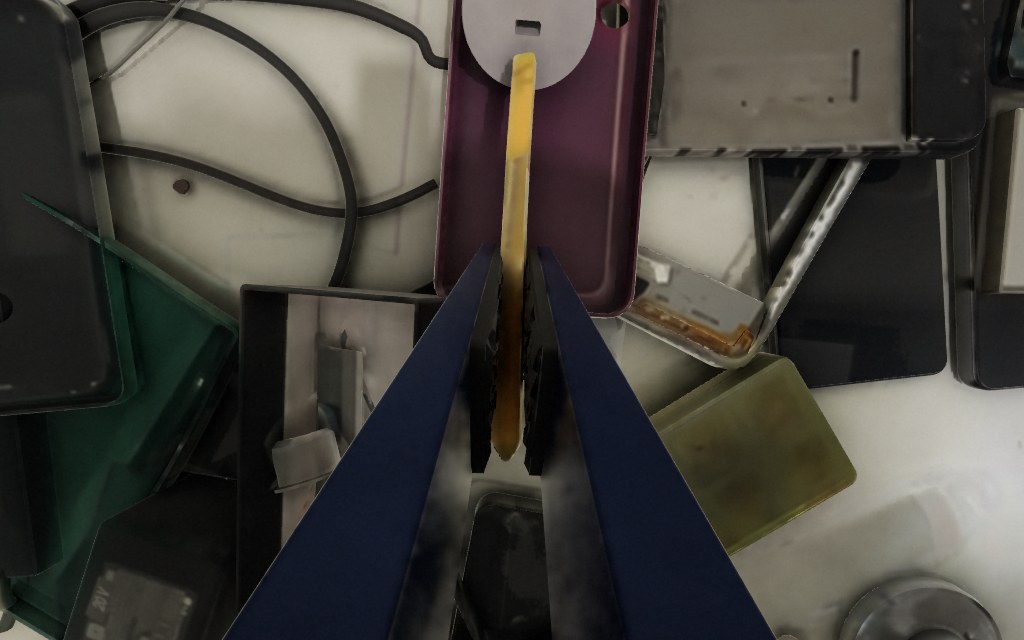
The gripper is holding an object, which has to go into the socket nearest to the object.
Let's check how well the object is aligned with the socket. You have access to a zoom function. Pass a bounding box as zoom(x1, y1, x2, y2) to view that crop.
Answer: zoom(420, 0, 610, 190)
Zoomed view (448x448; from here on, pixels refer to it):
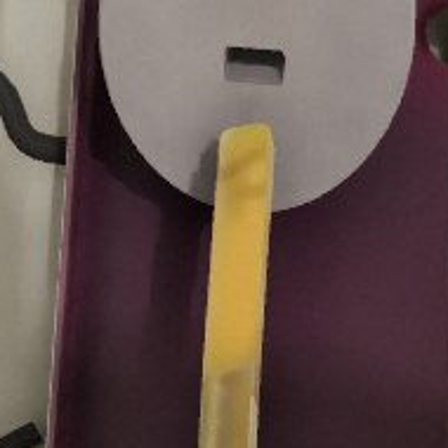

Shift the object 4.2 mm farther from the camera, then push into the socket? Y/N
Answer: No. That move goes the wrong way. Roll the object 17 degrees clockwise, as seen from its rear end. Move the object 4.2 mm closer to the camera. Then push it straight in.

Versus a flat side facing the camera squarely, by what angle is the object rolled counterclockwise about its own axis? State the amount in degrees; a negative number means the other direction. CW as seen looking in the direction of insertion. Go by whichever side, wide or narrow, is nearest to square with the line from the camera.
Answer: +17

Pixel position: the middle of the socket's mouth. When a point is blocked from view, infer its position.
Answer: (254, 66)

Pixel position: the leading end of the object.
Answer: (247, 134)

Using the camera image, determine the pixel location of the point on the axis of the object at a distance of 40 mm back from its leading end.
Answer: (231, 419)

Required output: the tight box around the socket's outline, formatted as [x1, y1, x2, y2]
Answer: [223, 45, 286, 86]

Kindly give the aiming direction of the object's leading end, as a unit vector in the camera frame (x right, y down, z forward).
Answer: [0.05, -0.98, 0.20]

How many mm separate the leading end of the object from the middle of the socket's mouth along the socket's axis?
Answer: 4.7 mm

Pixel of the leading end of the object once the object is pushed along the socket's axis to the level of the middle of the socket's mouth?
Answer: (249, 105)

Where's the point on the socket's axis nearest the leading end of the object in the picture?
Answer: (252, 96)

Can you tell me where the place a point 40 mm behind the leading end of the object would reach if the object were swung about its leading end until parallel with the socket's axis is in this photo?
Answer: (225, 411)
